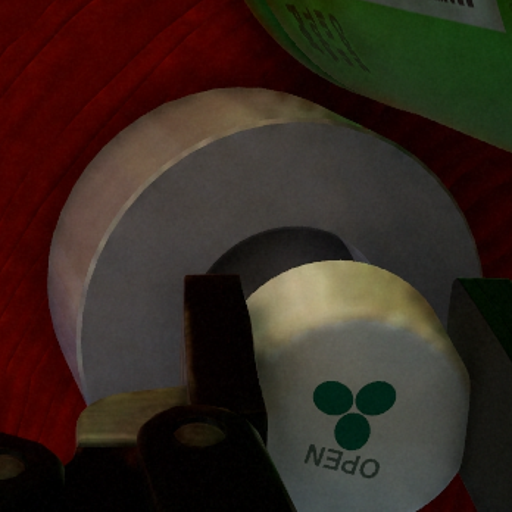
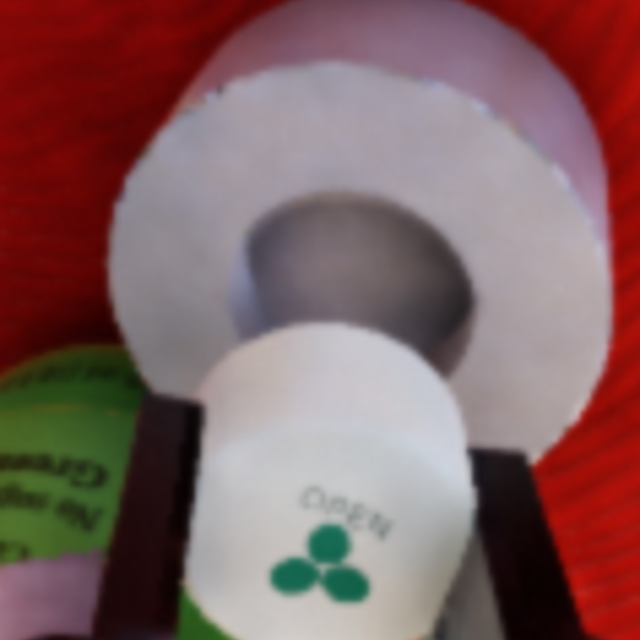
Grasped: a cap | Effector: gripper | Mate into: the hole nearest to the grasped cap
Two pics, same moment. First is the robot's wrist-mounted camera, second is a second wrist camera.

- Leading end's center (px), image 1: (331, 364)
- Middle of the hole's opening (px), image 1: (287, 328)
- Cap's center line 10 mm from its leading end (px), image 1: (343, 398)
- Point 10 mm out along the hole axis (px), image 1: (309, 351)
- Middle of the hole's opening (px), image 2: (348, 304)
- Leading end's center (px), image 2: (322, 439)
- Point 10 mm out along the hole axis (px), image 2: (334, 349)
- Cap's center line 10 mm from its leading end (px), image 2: (324, 500)
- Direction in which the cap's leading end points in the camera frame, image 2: [0.02, -0.36, 0.93]
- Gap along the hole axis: 23 mm
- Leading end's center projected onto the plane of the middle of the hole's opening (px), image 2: (355, 325)
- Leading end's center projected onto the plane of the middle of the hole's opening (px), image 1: (278, 311)
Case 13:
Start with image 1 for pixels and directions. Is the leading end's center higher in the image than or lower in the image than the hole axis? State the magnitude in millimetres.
3 mm higher
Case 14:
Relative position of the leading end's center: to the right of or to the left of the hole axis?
Left
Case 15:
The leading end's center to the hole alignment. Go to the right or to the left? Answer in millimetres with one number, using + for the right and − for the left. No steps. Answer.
1
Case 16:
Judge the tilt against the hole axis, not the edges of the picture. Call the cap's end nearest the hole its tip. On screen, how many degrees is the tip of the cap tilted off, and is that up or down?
4.1°, up
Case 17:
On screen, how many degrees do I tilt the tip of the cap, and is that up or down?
4.1°, down
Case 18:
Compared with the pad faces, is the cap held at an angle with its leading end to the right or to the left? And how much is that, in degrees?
0.1° right
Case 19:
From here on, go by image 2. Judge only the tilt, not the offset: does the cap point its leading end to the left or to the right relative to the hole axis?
Left
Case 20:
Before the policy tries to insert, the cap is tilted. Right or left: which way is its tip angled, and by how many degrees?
Left, 10.6 degrees
